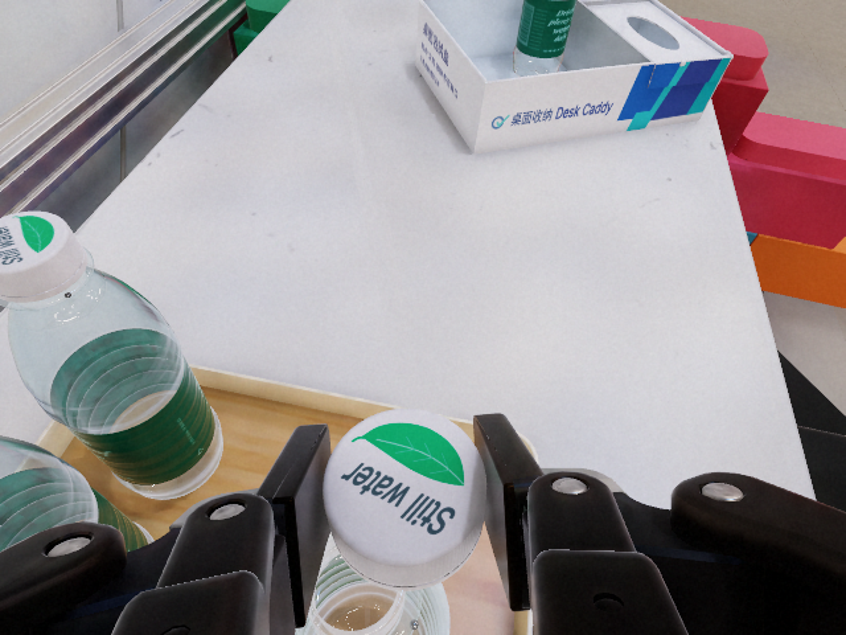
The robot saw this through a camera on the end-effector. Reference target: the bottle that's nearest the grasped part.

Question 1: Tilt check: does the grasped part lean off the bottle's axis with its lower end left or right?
right

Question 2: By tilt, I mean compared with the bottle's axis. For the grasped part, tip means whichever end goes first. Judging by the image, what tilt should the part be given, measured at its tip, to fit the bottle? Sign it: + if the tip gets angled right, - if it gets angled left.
-4°

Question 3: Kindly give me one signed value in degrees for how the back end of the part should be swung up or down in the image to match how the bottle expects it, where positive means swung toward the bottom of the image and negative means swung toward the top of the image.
+2°

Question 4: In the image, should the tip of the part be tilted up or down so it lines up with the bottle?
up

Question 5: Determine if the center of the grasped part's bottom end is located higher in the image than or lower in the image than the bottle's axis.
higher

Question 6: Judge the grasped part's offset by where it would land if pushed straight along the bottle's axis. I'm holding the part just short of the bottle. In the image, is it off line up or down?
up

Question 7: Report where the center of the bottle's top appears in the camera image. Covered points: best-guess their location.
[354, 578]

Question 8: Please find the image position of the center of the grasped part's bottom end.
[407, 507]

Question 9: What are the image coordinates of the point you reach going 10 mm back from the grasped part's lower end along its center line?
[405, 488]

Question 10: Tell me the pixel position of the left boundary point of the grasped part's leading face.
[330, 508]

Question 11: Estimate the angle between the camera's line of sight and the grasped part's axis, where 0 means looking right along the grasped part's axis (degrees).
21

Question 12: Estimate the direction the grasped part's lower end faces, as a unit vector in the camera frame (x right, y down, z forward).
[0.01, 0.65, 0.76]

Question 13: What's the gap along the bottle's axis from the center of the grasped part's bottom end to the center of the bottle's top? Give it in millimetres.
Can't tell exactly from nearly end-on: probably 14 to 29 mm. A side view would settle it.
